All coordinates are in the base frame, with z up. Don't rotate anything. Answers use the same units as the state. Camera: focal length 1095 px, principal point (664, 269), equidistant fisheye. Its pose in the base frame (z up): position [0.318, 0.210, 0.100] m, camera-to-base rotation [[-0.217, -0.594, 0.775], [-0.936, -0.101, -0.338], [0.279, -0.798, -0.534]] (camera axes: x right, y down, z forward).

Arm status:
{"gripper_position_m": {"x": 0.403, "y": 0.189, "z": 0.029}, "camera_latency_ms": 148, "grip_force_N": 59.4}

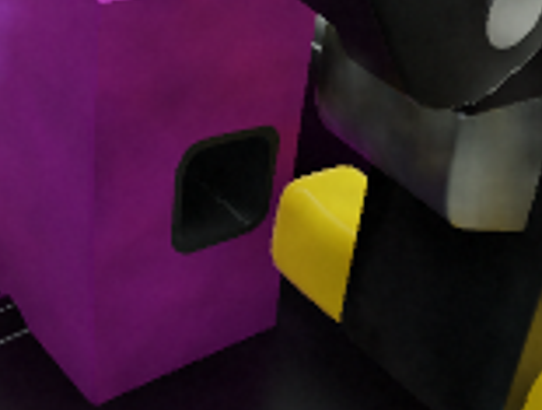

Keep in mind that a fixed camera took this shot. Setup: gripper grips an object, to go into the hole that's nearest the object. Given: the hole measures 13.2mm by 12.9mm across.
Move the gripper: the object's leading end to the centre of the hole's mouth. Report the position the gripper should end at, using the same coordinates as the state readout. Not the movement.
{"x": 0.408, "y": 0.198, "z": 0.027}
